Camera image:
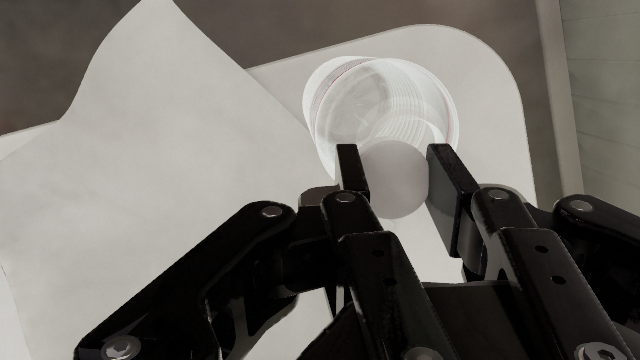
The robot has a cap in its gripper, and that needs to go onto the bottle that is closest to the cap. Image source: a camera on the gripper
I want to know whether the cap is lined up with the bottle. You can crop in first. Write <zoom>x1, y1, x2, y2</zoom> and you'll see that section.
<zoom>260, 40, 480, 260</zoom>
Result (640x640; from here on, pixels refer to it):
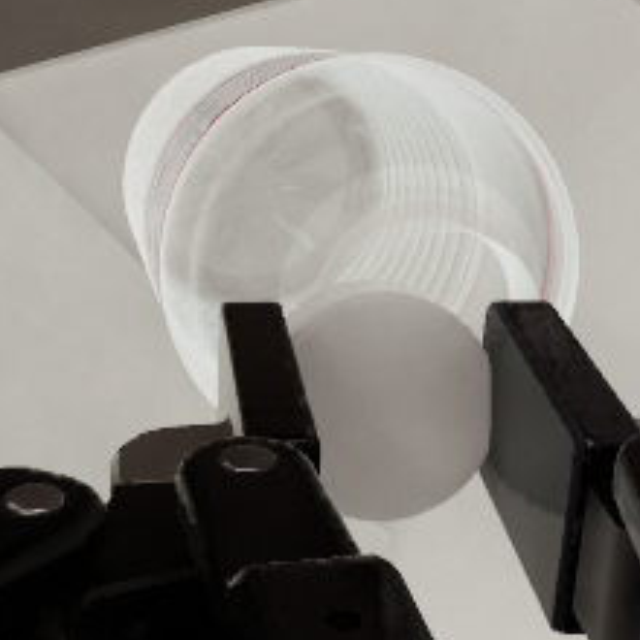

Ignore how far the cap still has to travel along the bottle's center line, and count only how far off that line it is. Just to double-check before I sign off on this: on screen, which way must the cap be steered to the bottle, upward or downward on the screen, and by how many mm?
Upward, 7.3 mm

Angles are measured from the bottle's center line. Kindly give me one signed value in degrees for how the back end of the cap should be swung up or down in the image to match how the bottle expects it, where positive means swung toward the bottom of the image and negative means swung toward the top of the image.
+5°

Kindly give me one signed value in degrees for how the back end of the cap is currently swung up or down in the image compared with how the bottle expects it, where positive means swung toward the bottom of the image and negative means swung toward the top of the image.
-5°

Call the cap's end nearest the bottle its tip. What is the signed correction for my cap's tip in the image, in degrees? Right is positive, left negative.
-3°

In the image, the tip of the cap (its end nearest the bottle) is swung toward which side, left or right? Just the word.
right

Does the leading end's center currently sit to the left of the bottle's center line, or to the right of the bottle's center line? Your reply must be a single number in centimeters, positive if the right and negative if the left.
-1.05

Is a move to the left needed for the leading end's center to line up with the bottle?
no
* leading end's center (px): x=366, y=392
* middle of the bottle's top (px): x=422, y=309
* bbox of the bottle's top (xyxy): [314, 199, 530, 415]
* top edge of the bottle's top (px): x=427, y=199
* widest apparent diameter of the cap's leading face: 226 px
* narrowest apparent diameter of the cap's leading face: 218 px
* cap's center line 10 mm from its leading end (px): x=379, y=405
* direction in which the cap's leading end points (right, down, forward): [-0.03, -0.17, 0.99]
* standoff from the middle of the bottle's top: 1.50 cm
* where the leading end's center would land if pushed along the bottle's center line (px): x=342, y=364
